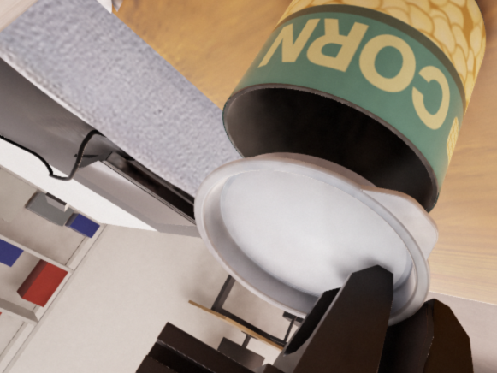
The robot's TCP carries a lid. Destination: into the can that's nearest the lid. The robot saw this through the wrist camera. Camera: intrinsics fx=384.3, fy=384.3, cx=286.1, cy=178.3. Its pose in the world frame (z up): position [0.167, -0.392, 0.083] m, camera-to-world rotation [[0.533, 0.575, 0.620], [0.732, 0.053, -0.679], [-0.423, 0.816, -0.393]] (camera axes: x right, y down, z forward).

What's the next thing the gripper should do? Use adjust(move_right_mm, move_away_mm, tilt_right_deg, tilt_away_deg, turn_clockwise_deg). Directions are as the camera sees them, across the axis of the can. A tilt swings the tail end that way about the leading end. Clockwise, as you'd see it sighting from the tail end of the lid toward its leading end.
adjust(-5.5, -8.0, 1, 19, 0)
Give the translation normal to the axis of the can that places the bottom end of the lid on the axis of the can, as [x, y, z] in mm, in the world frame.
[-9.6, 1.2, 0.0]
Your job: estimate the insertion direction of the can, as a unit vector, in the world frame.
[0.00, 0.00, -1.00]
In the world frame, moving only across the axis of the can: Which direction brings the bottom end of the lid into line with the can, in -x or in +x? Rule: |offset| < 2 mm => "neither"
-x
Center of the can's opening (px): x=321, y=166
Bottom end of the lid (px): x=310, y=234
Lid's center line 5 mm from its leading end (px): x=304, y=248
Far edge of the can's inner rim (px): x=306, y=202
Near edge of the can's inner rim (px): x=347, y=104
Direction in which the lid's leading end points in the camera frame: [0.38, -0.63, 0.67]
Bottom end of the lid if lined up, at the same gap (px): x=296, y=218
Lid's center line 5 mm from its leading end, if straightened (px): x=303, y=250
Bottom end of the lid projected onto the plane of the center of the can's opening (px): x=333, y=184
